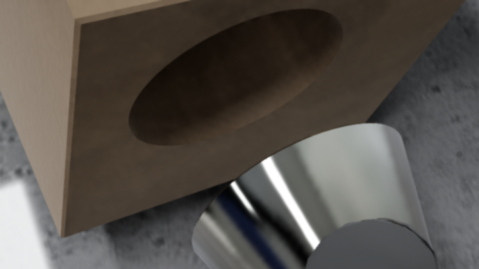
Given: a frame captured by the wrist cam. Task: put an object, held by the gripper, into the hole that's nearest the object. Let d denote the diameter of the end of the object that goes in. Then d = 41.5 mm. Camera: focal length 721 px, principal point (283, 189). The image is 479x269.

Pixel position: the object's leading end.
(299, 197)

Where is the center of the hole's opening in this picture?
(239, 84)

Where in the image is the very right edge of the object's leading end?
(402, 141)

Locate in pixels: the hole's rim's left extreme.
(135, 137)

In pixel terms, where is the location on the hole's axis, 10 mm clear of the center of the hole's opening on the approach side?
(262, 129)

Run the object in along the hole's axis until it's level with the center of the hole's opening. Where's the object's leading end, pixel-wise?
(241, 83)

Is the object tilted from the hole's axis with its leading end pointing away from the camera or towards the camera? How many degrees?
Away, 9°
